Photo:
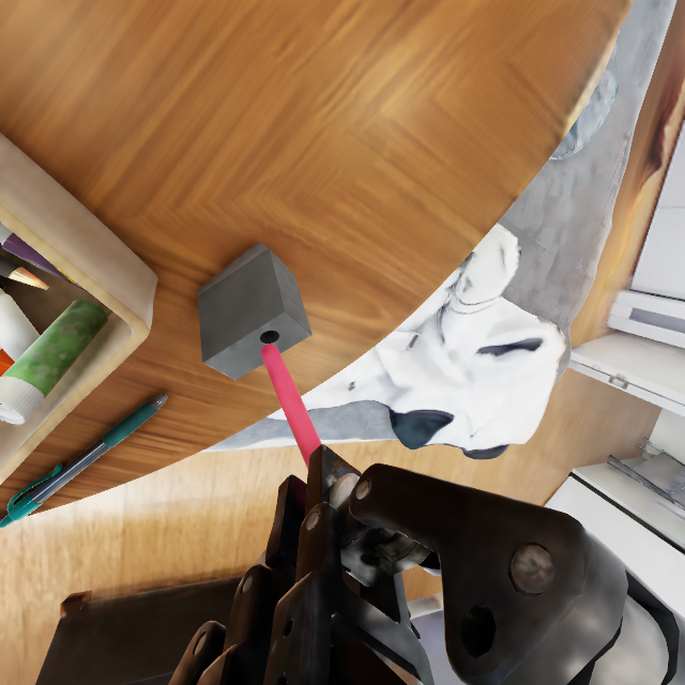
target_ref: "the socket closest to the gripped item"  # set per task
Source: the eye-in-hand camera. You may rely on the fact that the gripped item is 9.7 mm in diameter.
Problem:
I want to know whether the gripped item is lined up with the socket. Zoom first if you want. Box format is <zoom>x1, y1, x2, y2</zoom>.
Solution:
<zoom>200, 290, 330, 420</zoom>
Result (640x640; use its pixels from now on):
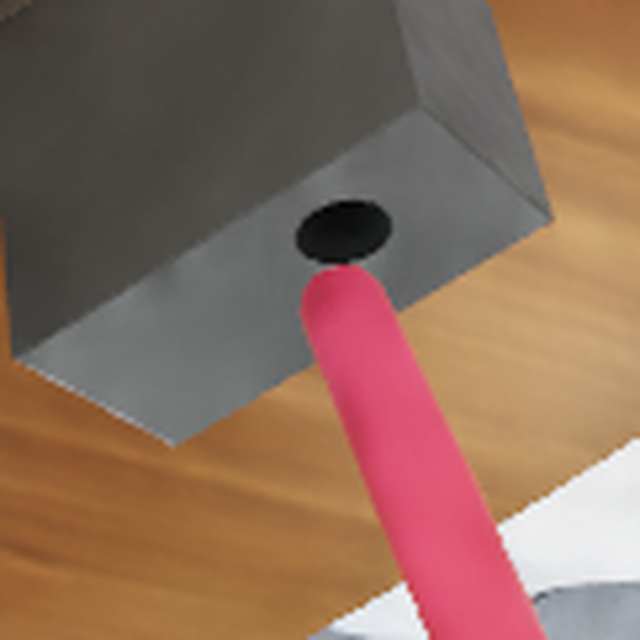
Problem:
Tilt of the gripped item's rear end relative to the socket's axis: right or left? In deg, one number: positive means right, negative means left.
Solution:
8
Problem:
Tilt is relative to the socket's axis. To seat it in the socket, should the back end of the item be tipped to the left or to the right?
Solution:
left
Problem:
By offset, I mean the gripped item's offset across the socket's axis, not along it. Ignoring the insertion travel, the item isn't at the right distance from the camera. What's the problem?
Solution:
It's too close to the camera.
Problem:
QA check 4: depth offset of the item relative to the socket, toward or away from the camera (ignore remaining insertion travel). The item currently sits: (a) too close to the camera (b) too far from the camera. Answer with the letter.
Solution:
a
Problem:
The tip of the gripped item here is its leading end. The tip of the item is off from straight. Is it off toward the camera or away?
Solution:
away
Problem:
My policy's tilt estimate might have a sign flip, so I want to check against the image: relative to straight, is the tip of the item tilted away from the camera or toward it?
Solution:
The tip is tilted away from the camera.
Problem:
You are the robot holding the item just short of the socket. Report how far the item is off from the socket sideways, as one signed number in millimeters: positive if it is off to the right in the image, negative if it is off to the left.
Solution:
-2.1 mm
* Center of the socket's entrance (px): x=344, y=233
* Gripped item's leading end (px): x=334, y=287
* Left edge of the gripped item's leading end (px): x=297, y=299
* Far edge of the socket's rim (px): x=350, y=263
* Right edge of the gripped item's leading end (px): x=371, y=276
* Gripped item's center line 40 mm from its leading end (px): x=459, y=574
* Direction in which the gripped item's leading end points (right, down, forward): [-0.41, -0.64, 0.65]
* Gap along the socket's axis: 9.1 mm
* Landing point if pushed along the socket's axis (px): x=321, y=223
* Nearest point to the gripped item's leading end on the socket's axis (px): x=357, y=297
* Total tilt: 11°
